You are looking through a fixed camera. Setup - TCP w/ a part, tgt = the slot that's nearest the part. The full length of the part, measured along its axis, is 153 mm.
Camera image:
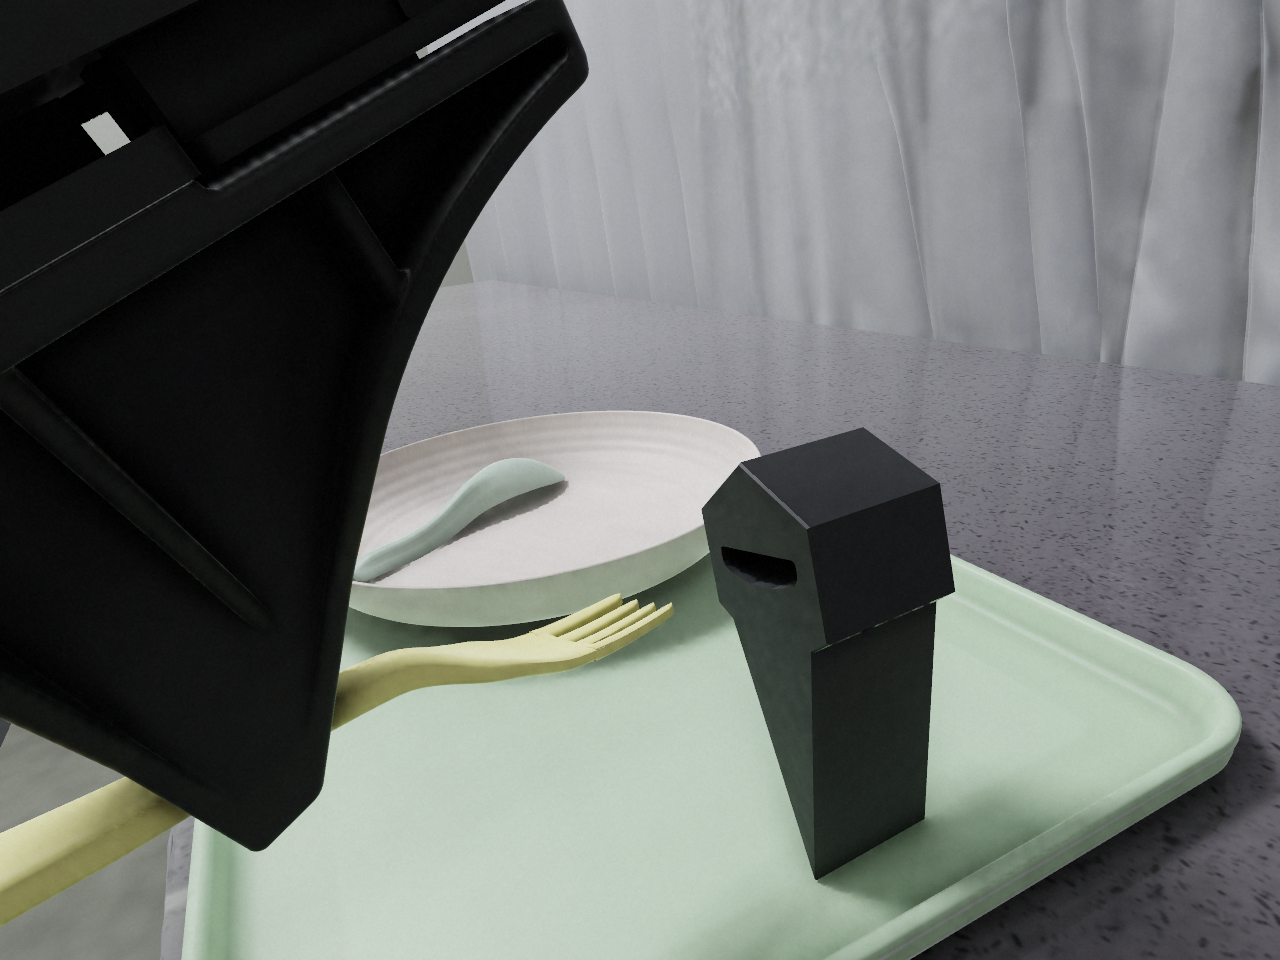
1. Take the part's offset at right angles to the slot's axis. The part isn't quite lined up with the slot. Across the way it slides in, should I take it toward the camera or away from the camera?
toward
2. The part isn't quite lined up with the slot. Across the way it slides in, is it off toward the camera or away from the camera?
away
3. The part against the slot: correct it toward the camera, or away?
toward the camera
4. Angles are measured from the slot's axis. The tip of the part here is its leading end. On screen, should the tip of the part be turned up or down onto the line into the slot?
down
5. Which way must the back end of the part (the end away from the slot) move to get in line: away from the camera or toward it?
Away from the camera
